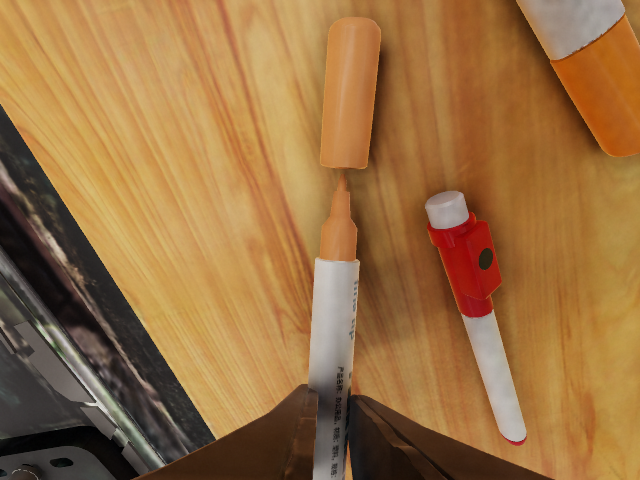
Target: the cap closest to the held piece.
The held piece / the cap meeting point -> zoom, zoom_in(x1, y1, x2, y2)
zoom_in(260, 140, 410, 290)
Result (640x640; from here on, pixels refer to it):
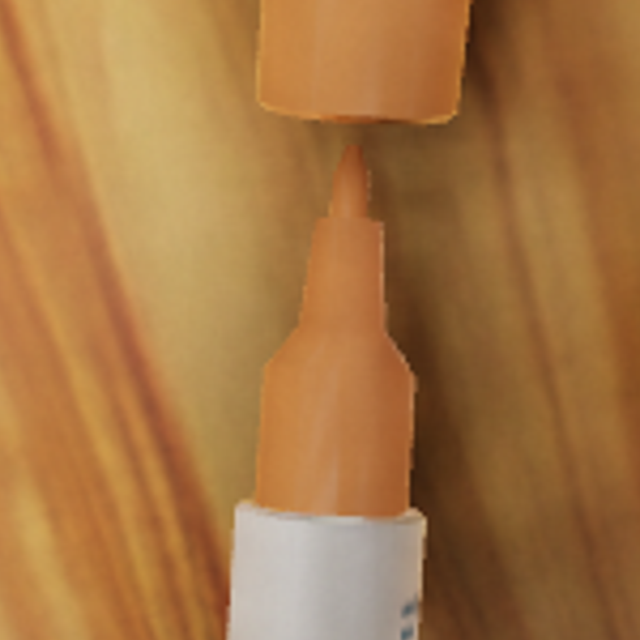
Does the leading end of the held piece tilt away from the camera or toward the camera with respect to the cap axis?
Away
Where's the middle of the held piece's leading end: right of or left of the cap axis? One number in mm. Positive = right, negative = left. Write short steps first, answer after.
Leading end at (353,146), cap at (356,112)
Gap along the axis ≈ 2.4 mm
Pushed straight in, it lands at (356,108)
Its miss has a component of 0.1 px right
Scale that way ≈ 15.51 px/mm
Offset = 0.1 / 15.51 = 0.0 mm
Answer: 0.0
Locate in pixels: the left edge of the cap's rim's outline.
(270,106)
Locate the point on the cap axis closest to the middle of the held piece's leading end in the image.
(352,151)
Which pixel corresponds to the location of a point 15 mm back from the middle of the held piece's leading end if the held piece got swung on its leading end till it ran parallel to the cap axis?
(334,361)
